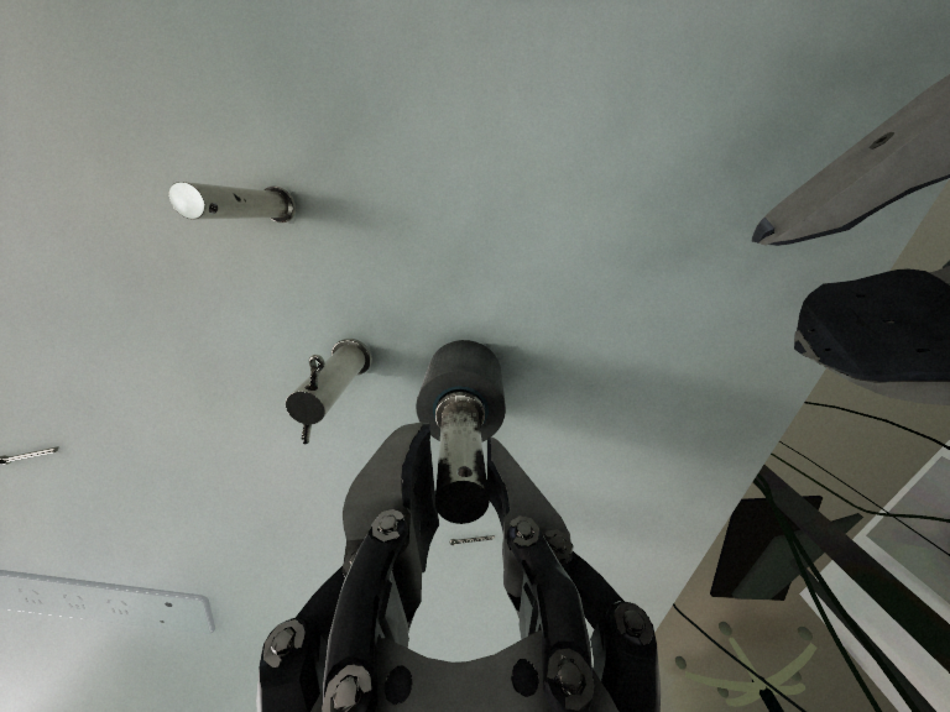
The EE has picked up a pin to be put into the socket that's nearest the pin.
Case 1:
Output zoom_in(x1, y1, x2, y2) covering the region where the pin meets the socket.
zoom_in(330, 360, 560, 590)
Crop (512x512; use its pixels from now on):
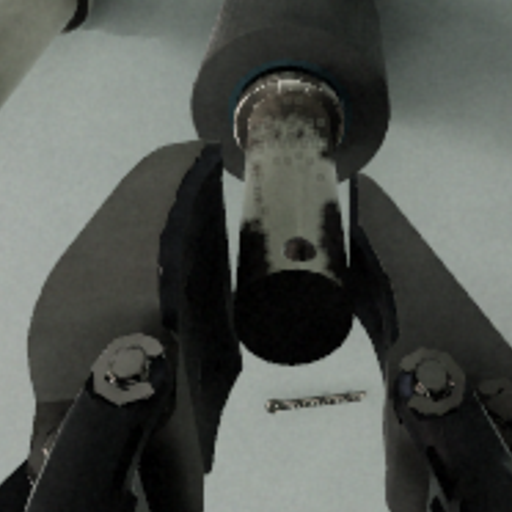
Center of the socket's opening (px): (290, 113)
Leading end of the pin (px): (288, 120)
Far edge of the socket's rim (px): (285, 158)
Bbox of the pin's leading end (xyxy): [234, 70, 343, 167]
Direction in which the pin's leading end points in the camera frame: [-0.05, -0.33, 0.94]
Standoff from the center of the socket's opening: 5.5 mm
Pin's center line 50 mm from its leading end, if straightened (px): (271, 274)
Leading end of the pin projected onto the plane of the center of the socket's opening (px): (290, 107)
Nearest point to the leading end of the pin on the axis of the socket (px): (288, 126)
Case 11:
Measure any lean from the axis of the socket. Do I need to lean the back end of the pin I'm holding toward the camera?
No.
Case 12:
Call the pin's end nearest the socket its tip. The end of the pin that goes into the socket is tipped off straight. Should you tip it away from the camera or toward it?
toward
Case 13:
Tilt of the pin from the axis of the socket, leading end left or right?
Left
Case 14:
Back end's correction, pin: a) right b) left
b
